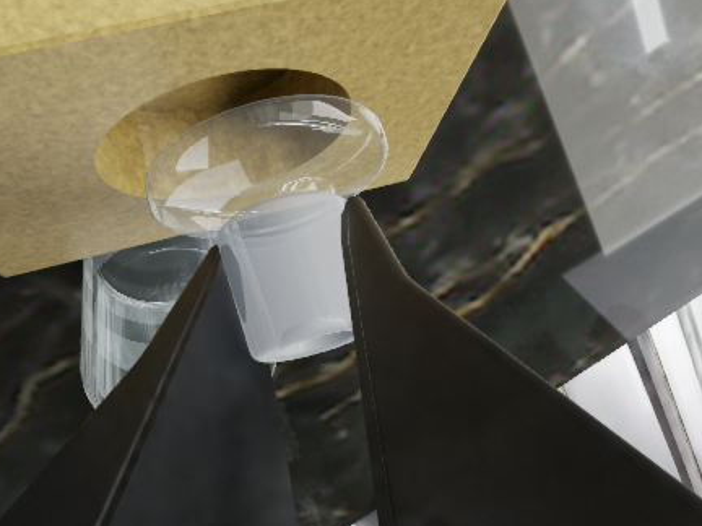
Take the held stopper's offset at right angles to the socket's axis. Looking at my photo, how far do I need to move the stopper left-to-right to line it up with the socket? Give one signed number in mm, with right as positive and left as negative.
-5 mm

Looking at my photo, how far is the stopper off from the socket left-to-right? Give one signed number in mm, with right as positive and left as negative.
+5 mm

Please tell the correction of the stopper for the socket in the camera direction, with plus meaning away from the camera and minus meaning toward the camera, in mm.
-4 mm
